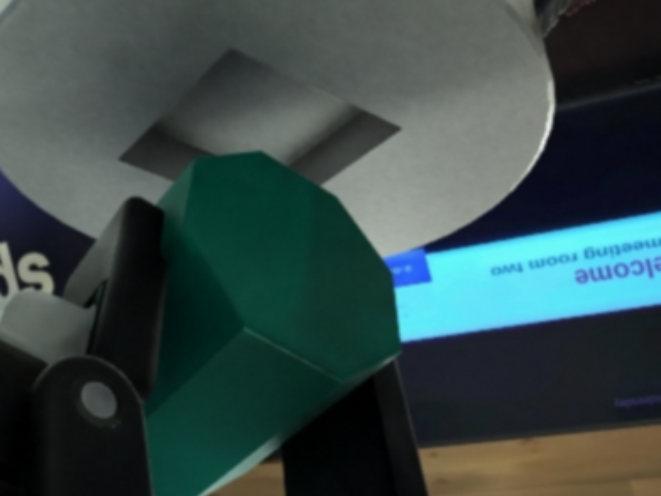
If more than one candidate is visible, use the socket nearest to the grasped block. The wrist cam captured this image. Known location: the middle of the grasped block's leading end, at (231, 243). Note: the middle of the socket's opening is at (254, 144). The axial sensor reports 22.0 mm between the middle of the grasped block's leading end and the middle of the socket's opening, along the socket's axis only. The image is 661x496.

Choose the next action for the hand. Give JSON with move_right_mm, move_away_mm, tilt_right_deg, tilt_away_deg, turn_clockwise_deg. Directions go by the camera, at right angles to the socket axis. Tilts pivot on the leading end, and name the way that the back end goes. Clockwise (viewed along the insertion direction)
{"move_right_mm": 3.7, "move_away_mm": 0.3, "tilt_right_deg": 3, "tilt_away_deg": 18, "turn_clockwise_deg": 0}
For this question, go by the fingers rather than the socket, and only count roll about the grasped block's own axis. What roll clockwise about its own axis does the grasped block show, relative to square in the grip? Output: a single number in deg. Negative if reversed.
-1
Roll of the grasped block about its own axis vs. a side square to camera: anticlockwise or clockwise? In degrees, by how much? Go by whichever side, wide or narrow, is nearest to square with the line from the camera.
Clockwise, 29°
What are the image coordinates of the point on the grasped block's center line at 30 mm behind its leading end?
(215, 381)
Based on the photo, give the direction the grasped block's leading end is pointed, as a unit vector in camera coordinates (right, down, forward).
[0.11, -0.55, 0.83]
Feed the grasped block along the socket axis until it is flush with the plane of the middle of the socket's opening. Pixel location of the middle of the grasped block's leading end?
(235, 143)
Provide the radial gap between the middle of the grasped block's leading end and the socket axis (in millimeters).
3.7 mm
